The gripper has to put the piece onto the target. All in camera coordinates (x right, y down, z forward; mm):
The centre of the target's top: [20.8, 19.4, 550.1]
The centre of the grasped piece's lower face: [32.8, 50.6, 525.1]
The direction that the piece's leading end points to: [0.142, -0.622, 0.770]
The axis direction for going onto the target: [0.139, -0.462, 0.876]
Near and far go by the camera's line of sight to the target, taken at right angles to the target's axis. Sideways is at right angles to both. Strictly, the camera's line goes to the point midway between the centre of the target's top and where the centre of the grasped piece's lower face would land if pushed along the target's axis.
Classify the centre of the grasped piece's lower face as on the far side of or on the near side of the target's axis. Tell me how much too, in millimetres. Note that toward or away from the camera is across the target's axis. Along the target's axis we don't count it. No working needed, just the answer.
far side, 13.5 mm
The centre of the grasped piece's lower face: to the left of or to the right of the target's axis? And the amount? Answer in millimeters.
right, 18.9 mm
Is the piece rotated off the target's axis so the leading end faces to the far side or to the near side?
near side
